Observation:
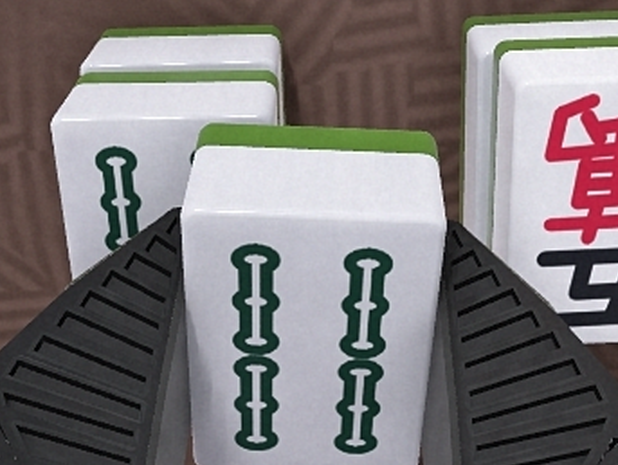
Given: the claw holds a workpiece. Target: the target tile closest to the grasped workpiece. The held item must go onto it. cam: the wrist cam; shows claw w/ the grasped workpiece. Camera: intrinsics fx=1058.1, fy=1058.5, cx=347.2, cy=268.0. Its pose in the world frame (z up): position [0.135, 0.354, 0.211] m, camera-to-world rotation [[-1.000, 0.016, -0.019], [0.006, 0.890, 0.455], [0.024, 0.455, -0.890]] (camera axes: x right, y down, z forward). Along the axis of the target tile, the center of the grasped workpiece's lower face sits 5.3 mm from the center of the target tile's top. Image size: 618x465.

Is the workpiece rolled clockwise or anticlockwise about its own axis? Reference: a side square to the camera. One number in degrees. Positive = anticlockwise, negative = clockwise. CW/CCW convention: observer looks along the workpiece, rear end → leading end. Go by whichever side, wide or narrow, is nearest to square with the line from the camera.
1
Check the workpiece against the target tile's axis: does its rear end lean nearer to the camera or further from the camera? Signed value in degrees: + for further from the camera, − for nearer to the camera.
9
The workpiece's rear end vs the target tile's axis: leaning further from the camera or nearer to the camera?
Further
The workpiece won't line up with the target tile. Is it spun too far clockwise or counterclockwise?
It's spun 3° too far clockwise.
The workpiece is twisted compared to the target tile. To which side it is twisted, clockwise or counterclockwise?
Clockwise
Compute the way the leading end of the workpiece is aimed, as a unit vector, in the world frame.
[-0.03, -0.15, -0.99]
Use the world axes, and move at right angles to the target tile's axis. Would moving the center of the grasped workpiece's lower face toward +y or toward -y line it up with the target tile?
+y
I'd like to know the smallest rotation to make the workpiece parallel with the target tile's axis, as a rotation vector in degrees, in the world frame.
[8, -1, 0]
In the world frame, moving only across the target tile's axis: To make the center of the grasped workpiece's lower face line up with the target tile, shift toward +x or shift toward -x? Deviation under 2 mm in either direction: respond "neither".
+x
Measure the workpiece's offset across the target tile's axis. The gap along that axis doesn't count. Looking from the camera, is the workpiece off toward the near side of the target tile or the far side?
Near side
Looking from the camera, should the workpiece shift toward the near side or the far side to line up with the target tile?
Far side
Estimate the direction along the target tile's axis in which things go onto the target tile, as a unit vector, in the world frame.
[0.00, 0.00, -1.00]
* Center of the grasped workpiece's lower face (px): [314, 258]
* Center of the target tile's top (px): [172, 254]
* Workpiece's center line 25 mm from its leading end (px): [309, 357]
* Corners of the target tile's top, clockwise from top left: [46, 115], [273, 112], [283, 377], [83, 380]
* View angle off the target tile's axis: 27°
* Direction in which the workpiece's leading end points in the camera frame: [0.00, -0.58, 0.81]
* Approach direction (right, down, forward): [-0.02, -0.46, 0.89]
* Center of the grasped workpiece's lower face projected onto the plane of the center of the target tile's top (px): [314, 244]
